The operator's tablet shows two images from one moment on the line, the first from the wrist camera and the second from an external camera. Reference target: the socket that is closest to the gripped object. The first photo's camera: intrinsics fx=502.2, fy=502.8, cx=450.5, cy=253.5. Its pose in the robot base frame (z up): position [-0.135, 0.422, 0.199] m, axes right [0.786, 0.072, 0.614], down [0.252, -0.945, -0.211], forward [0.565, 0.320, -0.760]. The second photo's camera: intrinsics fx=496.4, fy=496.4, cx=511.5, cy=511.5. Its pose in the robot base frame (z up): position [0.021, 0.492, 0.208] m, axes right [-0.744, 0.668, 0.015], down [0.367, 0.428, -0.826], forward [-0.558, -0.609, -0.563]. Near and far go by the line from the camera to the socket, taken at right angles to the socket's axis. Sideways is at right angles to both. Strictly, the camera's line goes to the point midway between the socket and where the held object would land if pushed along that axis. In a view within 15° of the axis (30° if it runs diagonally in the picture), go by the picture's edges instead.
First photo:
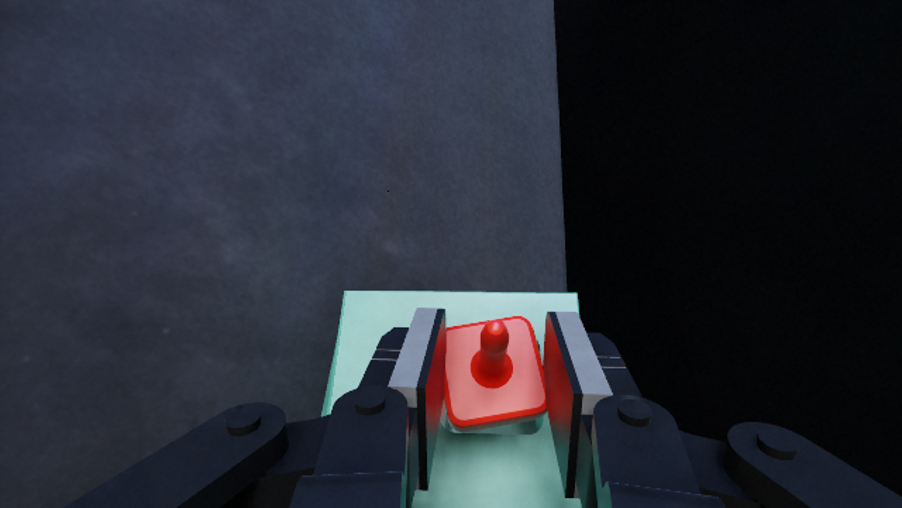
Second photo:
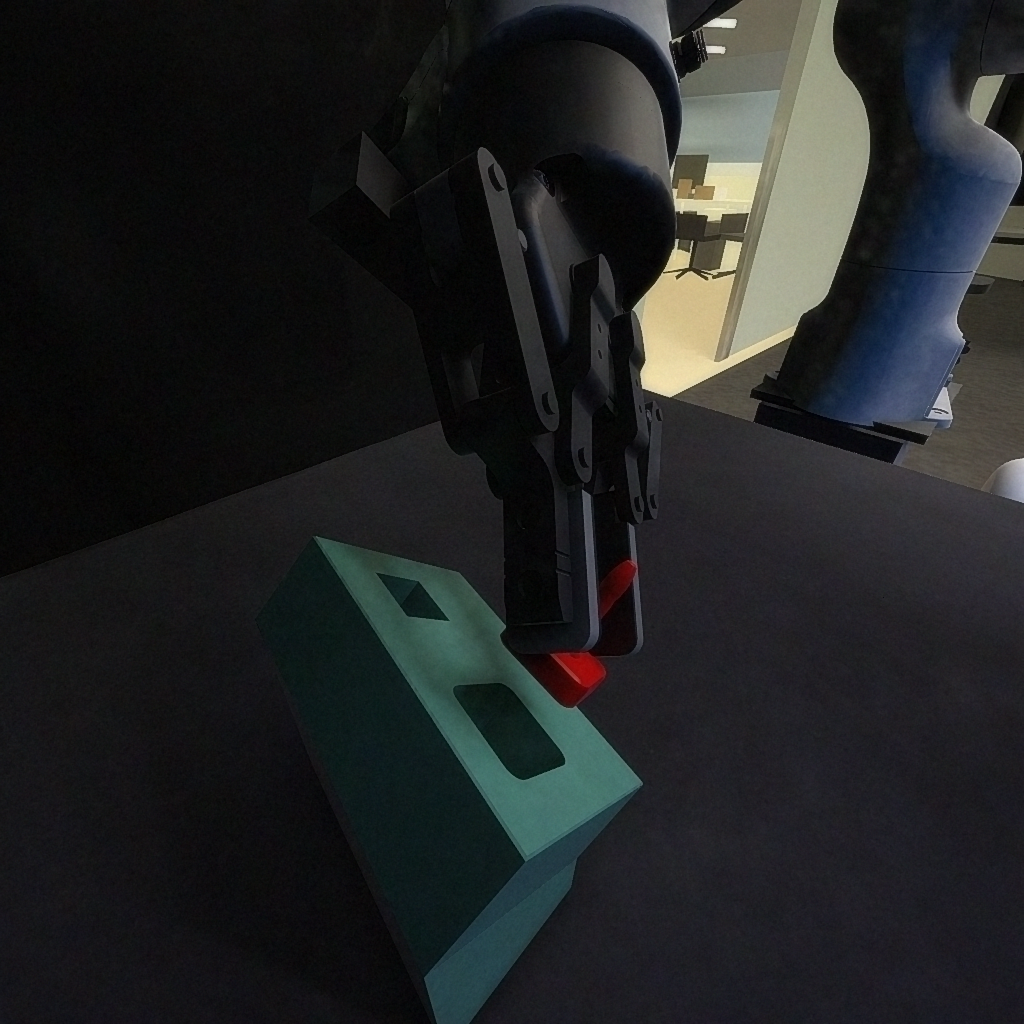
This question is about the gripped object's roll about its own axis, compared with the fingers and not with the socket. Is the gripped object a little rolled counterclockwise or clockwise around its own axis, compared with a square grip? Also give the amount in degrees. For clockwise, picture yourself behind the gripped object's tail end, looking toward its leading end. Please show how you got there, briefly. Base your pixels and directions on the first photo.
Across its leading end, its midline runs from (442,384) to (538,367)
Square in the fingers, that would run from (441,374) to (540,377)
So it's rolled about 12° counterclockwise
Answer: counterclockwise, 12 deg

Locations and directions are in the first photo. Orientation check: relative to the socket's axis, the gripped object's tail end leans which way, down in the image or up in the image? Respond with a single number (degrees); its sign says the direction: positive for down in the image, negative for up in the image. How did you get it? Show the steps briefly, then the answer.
Leading end at (490,376)
30 mm back along its center line: (494,337)
If it were straight, that would be at (492,340)
The difference has a component of 2.9 px up in the image
At about 4.66 px/mm, that's 2.9 / 4.66 = 0.6 mm
Its tail end leans asin(0.6 / 30) = 1° that way, so its leading end points down in the image
Answer: -1

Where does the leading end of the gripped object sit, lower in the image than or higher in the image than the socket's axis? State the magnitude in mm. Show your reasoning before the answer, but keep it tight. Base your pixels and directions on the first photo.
Leading end at (490,376), socket at (491,381)
Gap along the axis ≈ 18.5 mm
Pushed straight in, it lands at (489,391)
Its miss has a component of 10.5 px down in the image
Scale that way ≈ 3.43 px/mm
Offset = 10.5 / 3.43 = 3.1 mm
Answer: lower, 3.1 mm

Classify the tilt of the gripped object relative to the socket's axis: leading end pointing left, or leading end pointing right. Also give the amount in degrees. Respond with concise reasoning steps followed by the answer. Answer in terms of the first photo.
Leading end at (490,376)
30 mm back along its center line: (494,337)
If it were straight, that would be at (492,340)
The difference has a component of 1.9 px right
At about 4.83 px/mm, that's 1.9 / 4.83 = 0.4 mm
Its tail end leans asin(0.4 / 30) = 1° that way, so its leading end points left
Answer: left, 1 deg

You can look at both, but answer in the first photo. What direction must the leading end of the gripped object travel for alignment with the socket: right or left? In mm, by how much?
right, 0.6 mm

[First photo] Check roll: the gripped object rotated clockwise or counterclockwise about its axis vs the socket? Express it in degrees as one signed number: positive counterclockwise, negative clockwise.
11

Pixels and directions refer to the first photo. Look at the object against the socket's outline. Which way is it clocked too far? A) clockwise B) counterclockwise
B
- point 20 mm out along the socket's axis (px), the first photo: (492,362)
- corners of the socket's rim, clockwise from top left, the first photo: (443,332), (539,333), (544,435), (439,432)
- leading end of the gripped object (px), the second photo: (545,666)
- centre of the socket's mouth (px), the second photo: (510,725)
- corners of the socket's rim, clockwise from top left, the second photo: (447,685), (506,682), (570,762), (516,783)
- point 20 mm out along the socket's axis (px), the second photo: (555,670)
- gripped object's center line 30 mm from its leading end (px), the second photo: (617,581)
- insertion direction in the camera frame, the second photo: [-0.60, 0.79, 0.14]
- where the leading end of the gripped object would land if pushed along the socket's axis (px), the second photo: (504,716)

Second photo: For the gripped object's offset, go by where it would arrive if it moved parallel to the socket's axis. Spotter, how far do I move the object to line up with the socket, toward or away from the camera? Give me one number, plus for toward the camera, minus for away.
+1.5 mm

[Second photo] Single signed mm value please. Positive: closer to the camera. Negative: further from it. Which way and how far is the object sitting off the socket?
-1.5
